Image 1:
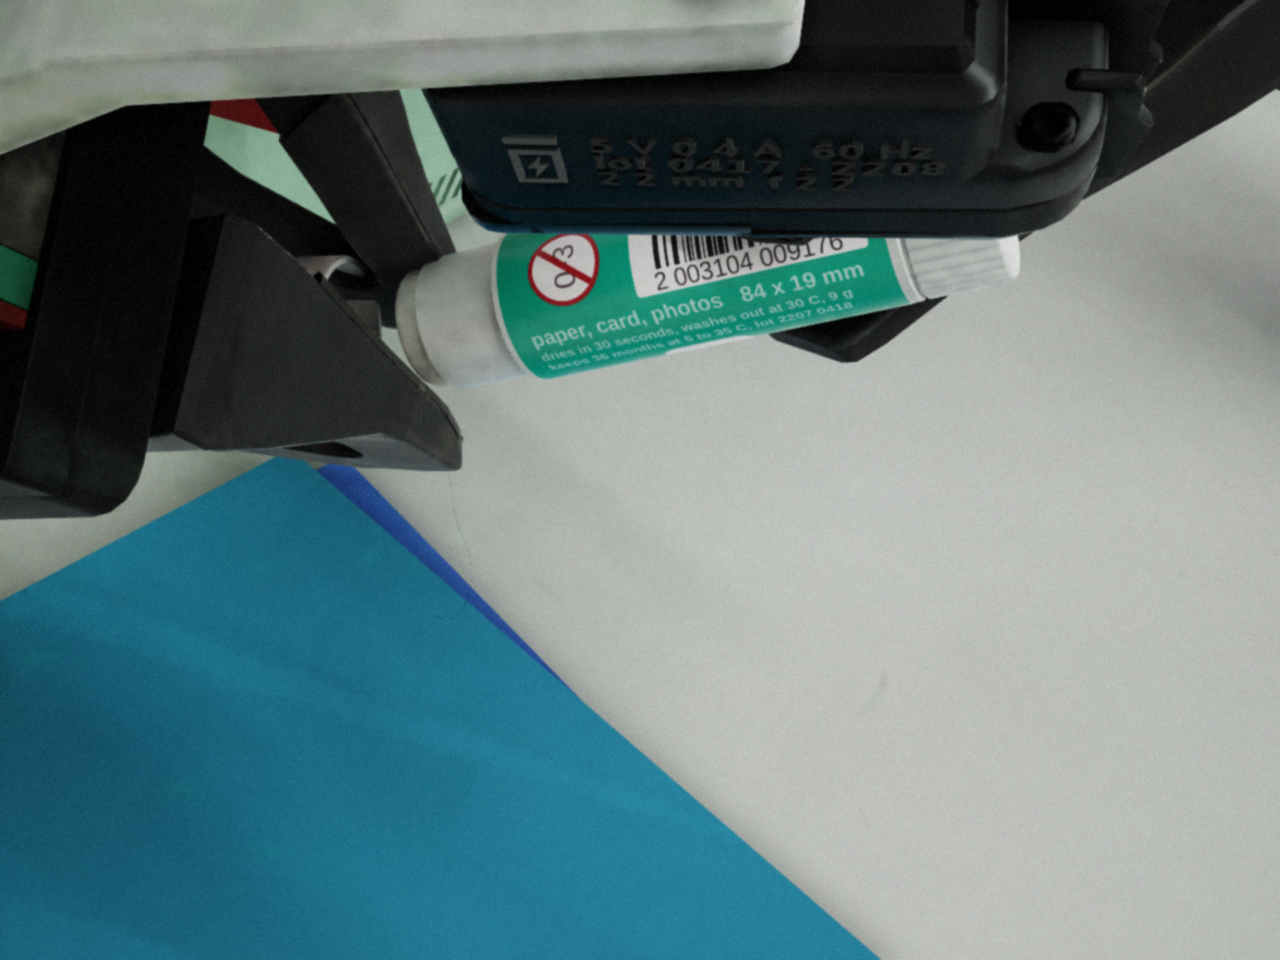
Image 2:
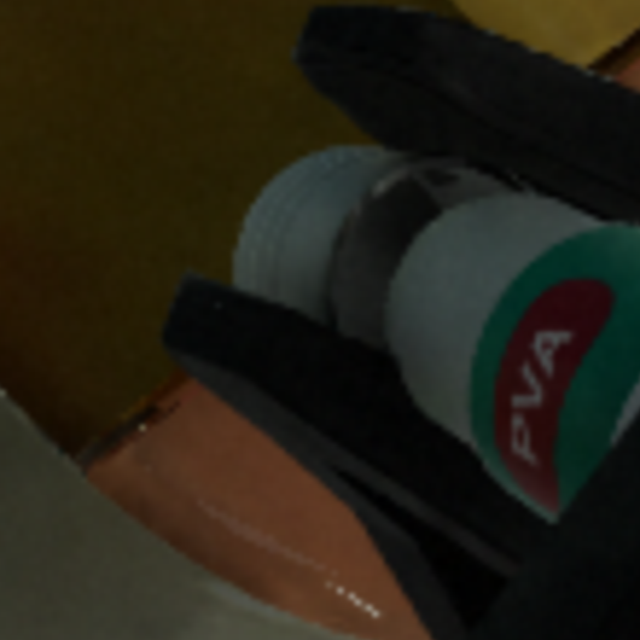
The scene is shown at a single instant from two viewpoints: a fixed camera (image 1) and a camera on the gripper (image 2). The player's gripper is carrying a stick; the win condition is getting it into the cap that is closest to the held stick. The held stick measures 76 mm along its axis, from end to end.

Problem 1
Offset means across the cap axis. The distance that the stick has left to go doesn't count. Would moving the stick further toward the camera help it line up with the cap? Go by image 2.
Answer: No

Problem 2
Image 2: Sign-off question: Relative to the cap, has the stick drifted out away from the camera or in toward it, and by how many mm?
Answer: In toward the camera, 2 mm

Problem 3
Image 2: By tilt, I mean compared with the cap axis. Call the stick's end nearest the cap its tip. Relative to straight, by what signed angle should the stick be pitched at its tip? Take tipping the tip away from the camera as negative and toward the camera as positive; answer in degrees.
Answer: -7°

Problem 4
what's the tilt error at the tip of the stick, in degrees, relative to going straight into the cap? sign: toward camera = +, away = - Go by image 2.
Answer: +7°

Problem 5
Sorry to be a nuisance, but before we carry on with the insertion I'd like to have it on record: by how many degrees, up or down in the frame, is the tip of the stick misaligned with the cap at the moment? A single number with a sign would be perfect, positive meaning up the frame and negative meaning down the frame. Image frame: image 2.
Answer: +11°
